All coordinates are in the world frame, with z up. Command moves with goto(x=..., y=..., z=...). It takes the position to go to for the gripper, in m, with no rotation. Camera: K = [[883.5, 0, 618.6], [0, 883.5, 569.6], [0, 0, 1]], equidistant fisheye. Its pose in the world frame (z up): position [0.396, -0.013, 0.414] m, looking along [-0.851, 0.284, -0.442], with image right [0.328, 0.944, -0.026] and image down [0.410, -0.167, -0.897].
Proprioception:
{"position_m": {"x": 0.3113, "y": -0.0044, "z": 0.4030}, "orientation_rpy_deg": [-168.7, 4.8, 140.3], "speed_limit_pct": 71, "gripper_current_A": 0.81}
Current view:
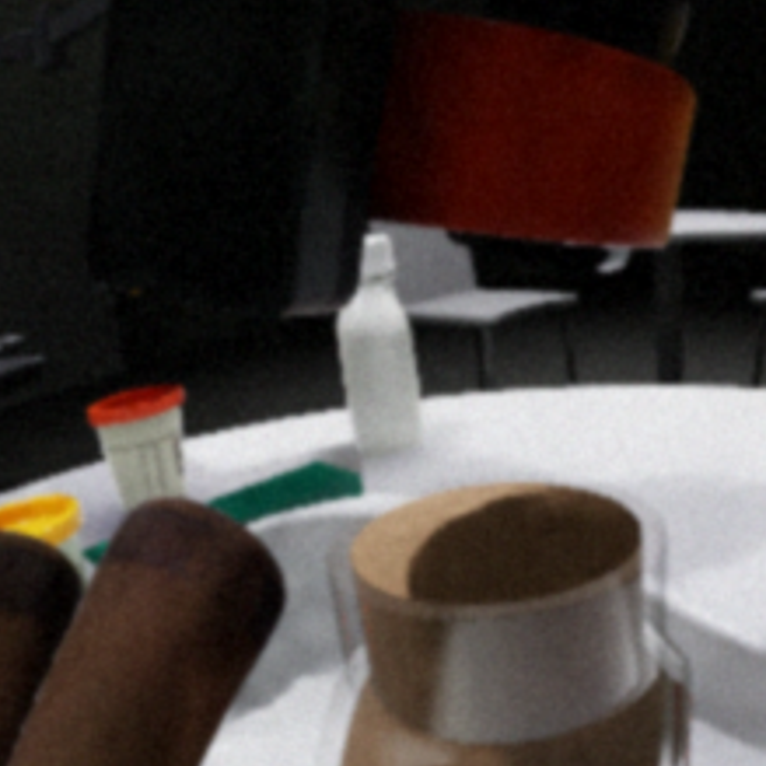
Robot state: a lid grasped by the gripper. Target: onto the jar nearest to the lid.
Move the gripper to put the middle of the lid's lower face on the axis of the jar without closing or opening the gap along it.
goto(x=0.3060, y=0.0001, z=0.4030)
